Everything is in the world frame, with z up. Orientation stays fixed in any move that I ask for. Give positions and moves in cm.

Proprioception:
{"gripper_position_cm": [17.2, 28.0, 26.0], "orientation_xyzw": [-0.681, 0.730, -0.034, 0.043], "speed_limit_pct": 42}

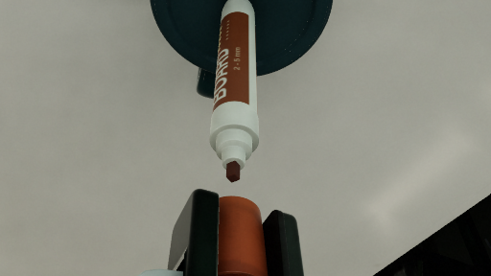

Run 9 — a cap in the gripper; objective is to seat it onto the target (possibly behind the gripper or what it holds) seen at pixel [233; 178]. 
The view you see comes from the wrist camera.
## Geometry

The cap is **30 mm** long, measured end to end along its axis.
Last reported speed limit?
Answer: 42%
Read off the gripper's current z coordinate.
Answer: 26.0
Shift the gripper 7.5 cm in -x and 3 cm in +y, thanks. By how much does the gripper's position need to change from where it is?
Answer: [-7.5, 3.0, 0.0]
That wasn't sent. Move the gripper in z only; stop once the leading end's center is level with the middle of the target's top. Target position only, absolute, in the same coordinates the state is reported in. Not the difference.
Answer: [17.2, 28.0, 24.5]
